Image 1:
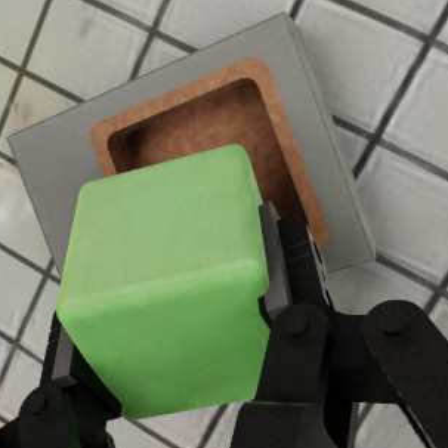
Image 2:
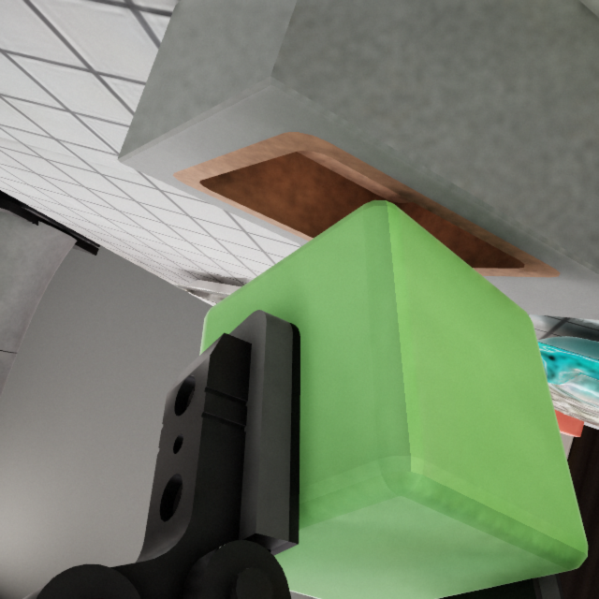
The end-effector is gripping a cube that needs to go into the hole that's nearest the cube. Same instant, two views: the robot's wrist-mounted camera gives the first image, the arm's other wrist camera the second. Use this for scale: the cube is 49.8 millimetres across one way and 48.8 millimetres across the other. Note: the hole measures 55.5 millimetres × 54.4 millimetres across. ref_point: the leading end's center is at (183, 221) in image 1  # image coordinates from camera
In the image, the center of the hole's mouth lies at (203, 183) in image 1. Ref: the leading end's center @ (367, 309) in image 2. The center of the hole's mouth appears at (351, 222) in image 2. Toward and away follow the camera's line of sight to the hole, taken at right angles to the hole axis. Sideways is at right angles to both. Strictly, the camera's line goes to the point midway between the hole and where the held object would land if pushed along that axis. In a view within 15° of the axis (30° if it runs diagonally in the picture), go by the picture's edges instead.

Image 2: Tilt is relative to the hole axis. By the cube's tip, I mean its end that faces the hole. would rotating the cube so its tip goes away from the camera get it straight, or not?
no

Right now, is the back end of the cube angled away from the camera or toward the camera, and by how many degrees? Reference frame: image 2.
Toward the camera, 31 degrees

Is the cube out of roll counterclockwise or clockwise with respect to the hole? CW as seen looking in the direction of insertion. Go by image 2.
clockwise

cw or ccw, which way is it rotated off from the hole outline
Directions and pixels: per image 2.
cw

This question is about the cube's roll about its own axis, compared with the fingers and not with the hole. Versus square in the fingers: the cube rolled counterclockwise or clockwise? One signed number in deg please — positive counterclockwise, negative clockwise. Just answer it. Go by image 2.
-9

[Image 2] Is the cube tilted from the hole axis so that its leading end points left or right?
left

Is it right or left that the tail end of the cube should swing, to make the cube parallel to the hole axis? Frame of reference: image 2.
left

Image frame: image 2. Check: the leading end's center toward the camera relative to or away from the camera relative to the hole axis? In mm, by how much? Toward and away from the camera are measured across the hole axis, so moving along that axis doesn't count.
toward, 4 mm

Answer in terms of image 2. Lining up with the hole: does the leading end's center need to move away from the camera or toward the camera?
away
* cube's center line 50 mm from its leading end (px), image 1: (184, 354)
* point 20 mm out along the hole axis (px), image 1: (186, 190)
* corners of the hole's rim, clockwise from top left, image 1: (103, 136), (253, 72), (313, 234), (159, 284)
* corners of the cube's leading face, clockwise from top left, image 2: (203, 307), (379, 187), (531, 312), (358, 392)
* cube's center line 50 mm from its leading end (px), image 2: (382, 560)
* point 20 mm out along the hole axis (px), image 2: (323, 309)
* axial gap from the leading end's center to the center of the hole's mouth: 18 mm
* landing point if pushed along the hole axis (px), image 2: (392, 229)
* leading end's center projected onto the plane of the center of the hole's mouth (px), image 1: (199, 212)

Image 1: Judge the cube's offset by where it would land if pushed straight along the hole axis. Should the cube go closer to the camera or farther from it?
Closer

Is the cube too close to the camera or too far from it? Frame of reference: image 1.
Too far
